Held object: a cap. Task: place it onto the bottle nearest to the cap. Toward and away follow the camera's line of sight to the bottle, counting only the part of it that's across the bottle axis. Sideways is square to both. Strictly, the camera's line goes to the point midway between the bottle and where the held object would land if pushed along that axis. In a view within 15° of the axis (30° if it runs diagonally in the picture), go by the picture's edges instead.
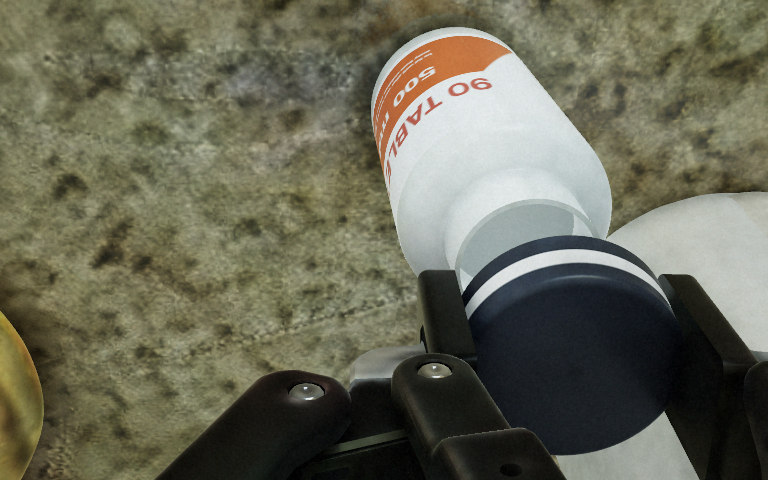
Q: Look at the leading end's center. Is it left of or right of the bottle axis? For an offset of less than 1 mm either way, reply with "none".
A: none
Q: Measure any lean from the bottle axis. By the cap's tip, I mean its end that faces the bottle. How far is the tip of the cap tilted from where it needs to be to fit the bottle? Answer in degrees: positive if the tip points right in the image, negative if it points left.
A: +6°
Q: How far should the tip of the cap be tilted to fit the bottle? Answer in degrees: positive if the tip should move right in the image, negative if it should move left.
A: -6°
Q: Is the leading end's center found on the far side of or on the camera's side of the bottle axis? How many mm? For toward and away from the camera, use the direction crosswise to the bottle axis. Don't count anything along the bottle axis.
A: 0.0 mm
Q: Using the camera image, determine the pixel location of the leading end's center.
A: (558, 325)
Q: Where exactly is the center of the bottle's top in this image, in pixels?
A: (529, 266)
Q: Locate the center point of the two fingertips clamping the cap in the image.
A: (552, 318)
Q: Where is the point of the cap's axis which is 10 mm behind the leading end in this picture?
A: (568, 358)
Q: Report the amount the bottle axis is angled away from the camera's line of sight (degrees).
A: 33
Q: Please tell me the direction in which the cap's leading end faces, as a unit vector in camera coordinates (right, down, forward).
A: [0.00, -0.50, 0.87]
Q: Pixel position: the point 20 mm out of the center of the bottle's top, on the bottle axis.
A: (553, 318)
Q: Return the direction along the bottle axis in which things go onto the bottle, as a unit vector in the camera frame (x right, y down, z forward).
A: [-0.09, -0.46, 0.88]
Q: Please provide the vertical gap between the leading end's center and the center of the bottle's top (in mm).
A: 22.9
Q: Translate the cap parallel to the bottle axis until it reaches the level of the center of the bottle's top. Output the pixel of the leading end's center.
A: (529, 266)
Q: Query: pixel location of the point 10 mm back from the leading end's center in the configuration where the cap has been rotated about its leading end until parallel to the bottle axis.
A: (573, 356)
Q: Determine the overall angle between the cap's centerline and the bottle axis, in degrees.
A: 6
